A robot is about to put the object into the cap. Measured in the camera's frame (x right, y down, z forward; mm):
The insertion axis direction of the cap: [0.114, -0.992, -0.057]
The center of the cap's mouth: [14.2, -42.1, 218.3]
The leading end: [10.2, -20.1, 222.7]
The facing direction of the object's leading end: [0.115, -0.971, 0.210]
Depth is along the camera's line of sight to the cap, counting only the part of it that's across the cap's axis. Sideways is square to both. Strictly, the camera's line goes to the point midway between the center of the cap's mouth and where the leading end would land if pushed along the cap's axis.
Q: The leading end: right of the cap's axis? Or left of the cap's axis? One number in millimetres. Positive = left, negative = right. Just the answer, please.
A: 2
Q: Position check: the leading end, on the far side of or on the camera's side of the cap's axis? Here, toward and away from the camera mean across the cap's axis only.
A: Far side
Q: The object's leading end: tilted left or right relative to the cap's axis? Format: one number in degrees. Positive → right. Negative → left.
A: 0
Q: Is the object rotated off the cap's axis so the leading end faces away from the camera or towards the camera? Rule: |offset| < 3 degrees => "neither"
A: Away
